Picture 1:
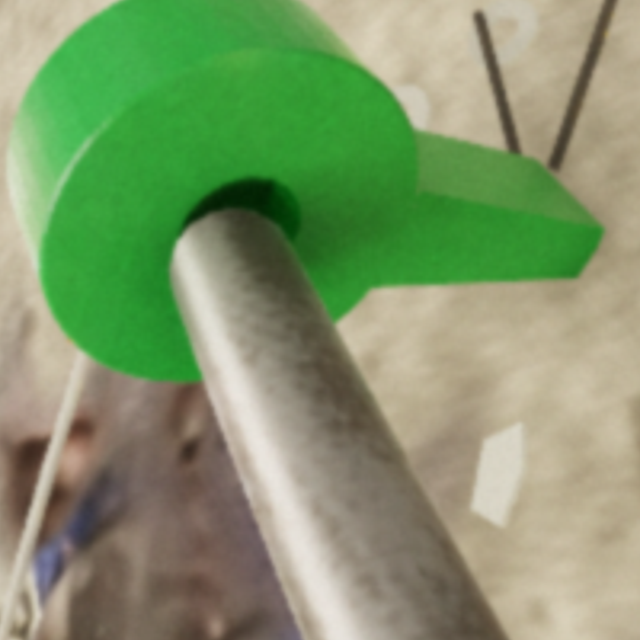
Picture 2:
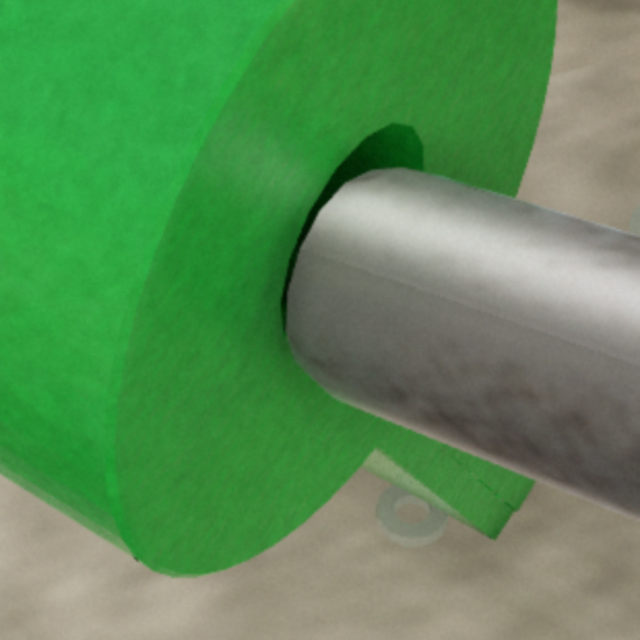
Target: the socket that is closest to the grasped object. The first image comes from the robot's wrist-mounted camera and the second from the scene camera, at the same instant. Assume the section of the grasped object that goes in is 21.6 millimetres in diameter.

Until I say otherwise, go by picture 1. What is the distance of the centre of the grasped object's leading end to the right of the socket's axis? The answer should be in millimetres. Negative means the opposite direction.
-4.3
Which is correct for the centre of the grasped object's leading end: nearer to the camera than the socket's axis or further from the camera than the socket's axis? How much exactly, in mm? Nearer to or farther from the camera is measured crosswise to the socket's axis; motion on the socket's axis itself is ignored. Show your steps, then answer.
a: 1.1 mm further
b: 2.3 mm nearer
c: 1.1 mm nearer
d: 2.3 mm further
Picture 1: leading end at (227, 258), socket at (240, 232)
Picture 2: leading end at (352, 275), socket at (354, 238)
Let g be the gap along the axis, d the offset away from picture 1's camera, and s the offset to the right in picture 1
s ≈ -4.3 mm
In picture 1 it looks 2.6 mm out along the axis: 0.68 g + 0.73 d + 0.01 s = 2.6
In picture 2 it looks 3.1 mm across the axis (down is positive): 0.87 d - 0.49 s = 3.1
Solving: g = 2.7 mm, d = 1.1 mm
So: a
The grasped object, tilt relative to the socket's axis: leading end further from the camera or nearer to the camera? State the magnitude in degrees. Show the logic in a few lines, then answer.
If it were straight, the grasped object would be seen about 44° from end-on
It's seen about 35° from end-on
Its tail end leans 44 - 35 = 9° nearer to the camera, so its leading end points further from the camera
So: 9° further
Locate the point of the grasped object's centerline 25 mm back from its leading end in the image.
(265, 342)
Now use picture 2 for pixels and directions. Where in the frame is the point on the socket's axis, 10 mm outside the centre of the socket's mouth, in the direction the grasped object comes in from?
(450, 283)
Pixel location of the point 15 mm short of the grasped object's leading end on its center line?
(500, 327)
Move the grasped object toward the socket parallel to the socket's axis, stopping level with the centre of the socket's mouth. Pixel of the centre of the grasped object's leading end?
(327, 263)
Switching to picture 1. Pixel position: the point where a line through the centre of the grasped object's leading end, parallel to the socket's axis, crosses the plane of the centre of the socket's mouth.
(222, 249)
